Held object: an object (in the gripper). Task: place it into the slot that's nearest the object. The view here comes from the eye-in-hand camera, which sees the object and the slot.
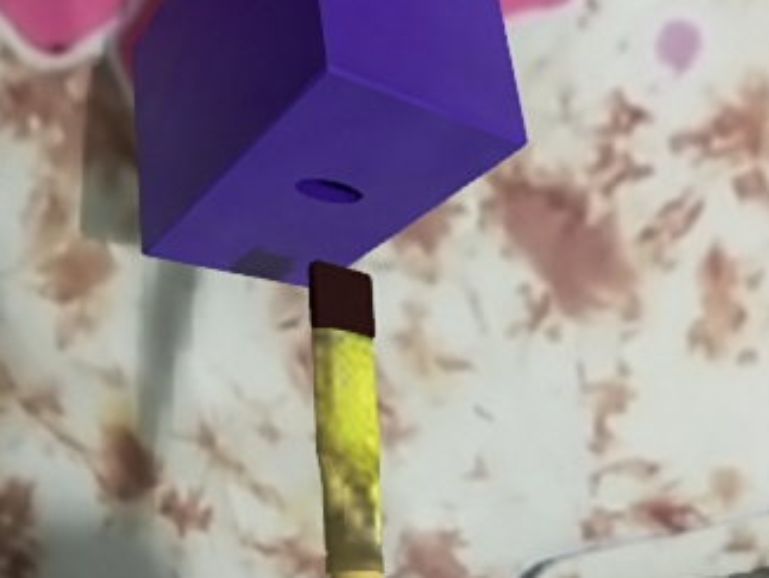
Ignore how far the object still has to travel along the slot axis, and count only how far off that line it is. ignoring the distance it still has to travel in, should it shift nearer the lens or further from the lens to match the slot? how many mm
further from the lens, 2 mm

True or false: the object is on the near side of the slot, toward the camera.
True

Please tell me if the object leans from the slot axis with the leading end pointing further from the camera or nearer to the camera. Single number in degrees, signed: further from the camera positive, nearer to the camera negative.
1
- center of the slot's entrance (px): (329, 191)
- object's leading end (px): (339, 268)
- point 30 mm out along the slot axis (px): (353, 391)
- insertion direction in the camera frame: [-0.10, -0.95, 0.29]
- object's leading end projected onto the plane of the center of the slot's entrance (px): (329, 185)
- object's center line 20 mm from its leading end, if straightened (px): (356, 408)
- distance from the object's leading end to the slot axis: 2 mm
